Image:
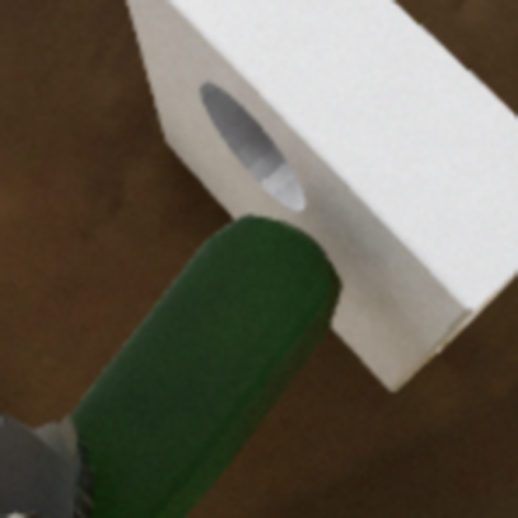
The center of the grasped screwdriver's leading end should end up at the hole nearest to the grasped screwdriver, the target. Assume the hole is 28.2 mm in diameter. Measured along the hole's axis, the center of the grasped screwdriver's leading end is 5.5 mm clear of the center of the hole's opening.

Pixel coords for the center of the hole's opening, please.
[251, 147]
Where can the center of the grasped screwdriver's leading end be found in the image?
[299, 244]
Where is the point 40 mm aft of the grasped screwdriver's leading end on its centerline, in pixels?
[148, 435]
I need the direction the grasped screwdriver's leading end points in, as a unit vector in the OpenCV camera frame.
[0.60, -0.67, 0.44]
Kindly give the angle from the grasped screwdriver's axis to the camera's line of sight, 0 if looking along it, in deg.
68°
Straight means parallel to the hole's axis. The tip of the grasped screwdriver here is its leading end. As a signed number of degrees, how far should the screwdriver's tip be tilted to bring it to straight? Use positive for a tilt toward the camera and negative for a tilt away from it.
+11°
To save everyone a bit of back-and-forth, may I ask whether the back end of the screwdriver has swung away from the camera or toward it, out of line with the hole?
Toward
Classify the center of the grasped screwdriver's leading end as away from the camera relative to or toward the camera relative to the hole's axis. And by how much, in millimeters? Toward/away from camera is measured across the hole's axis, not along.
Can't tell exactly from this view: somewhere between 12.0 mm toward and 2.0 mm toward. I'd look again from closer, or from another side.
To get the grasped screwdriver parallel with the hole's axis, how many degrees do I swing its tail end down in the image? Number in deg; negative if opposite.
-11
